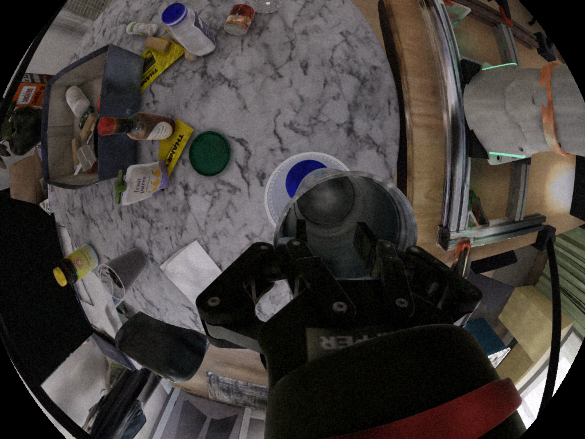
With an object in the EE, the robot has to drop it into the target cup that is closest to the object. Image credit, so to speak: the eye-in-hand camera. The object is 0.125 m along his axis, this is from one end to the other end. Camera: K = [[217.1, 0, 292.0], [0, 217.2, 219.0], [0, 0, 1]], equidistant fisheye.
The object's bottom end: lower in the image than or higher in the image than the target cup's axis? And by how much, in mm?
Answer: 7.5 mm higher

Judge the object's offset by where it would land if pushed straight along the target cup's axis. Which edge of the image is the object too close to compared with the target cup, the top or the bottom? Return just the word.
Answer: top

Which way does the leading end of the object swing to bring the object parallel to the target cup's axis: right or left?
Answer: Right

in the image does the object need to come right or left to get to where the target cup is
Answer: left

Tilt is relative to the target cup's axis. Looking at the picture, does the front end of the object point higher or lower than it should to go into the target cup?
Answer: higher

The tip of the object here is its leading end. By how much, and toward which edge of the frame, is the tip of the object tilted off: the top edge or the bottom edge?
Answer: 3.3° toward the top edge

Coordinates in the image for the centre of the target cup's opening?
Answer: [312, 200]

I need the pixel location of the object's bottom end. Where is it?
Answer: [325, 196]

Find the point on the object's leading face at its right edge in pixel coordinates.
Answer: [353, 196]

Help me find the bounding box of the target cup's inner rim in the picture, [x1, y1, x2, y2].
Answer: [266, 154, 357, 242]

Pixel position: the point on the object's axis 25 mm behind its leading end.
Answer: [328, 203]

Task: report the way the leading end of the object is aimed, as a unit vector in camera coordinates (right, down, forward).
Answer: [0.01, -0.37, 0.93]

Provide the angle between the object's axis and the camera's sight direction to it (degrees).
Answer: 17.6

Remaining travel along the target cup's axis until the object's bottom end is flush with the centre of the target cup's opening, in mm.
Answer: Unclear from nearly end-on: about 0 to 24 mm. A look from the side would settle it.

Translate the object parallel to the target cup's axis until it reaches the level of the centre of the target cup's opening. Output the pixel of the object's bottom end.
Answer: [325, 194]

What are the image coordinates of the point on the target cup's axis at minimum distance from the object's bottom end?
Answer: [312, 202]

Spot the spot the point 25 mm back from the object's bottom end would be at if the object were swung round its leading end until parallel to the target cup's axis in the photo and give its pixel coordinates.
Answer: [328, 201]
